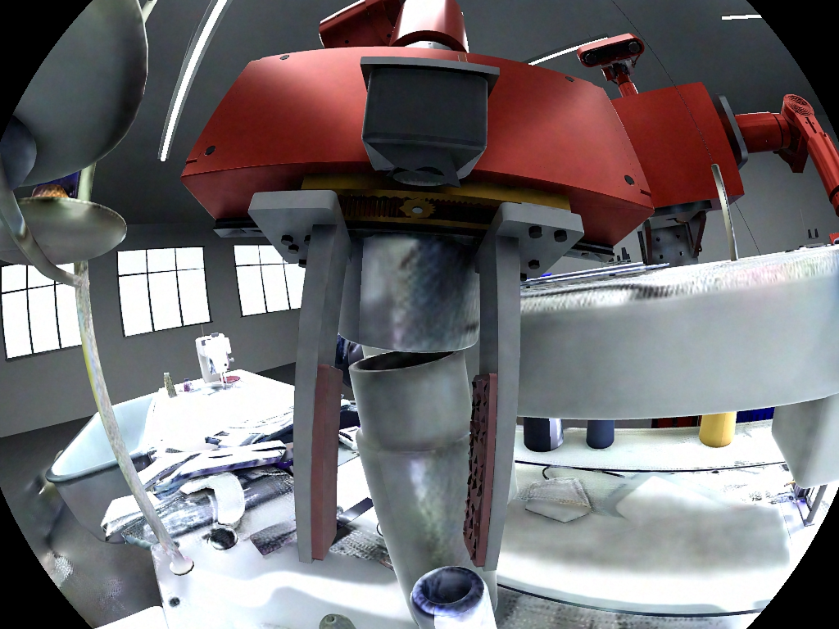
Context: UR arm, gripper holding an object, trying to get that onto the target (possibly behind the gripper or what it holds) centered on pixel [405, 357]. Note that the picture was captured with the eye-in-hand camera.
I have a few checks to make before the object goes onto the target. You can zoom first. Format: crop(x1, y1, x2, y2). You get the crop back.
crop(320, 220, 550, 450)
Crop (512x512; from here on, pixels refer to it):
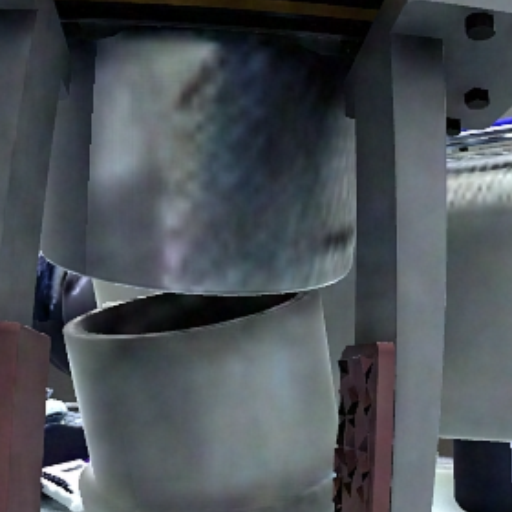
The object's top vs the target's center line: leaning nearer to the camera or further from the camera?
Nearer
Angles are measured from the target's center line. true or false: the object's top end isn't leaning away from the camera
true
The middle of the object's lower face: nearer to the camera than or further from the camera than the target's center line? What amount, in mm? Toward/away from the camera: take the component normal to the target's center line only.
Nearer, 1.1 mm
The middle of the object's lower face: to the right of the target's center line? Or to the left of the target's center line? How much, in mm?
Right, 2.8 mm
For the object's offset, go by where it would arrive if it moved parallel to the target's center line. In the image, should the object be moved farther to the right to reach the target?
No
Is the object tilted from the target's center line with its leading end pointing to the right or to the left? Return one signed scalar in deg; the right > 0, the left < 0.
-13
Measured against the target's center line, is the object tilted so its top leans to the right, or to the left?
Right
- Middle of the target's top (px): [190, 305]
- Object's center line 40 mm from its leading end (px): [207, 54]
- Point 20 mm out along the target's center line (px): [174, 210]
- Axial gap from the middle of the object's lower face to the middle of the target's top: 10.8 mm
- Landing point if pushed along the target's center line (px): [203, 304]
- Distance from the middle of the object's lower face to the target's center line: 3.0 mm
